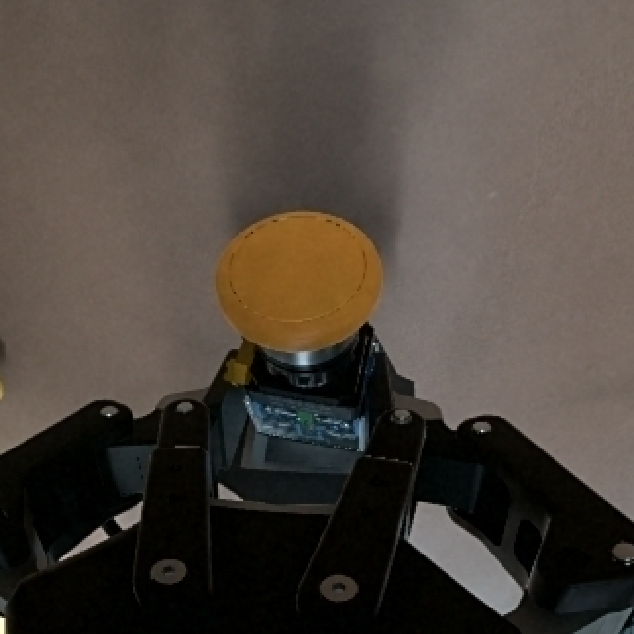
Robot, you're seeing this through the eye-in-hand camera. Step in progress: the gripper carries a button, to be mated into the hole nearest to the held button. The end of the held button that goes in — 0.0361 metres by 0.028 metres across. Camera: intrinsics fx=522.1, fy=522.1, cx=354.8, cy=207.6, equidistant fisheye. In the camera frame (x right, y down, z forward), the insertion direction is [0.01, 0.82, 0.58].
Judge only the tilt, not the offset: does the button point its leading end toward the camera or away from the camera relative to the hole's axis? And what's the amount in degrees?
Away, 8 degrees
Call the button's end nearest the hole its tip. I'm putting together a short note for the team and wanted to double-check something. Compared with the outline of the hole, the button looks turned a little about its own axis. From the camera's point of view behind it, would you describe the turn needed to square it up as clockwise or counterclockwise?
Counterclockwise
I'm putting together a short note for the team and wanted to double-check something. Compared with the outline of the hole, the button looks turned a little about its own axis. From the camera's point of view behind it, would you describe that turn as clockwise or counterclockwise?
Clockwise
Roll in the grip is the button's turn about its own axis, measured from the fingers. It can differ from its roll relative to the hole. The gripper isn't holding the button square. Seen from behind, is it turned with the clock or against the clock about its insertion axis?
It's turned with the clock.
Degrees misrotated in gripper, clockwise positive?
+10°
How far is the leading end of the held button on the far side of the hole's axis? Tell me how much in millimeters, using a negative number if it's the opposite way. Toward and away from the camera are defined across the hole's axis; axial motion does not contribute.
0.6
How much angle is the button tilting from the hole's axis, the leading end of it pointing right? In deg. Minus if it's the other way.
1
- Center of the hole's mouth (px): (313, 426)
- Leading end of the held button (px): (319, 408)
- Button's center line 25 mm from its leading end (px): (313, 374)
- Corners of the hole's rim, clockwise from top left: (263, 387), (370, 391), (369, 467), (250, 462)
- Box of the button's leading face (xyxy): [258, 365, 377, 453]
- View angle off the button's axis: 25 degrees
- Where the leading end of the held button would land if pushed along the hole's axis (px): (321, 423)
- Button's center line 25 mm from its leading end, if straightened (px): (313, 364)
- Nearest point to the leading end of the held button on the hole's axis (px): (310, 410)
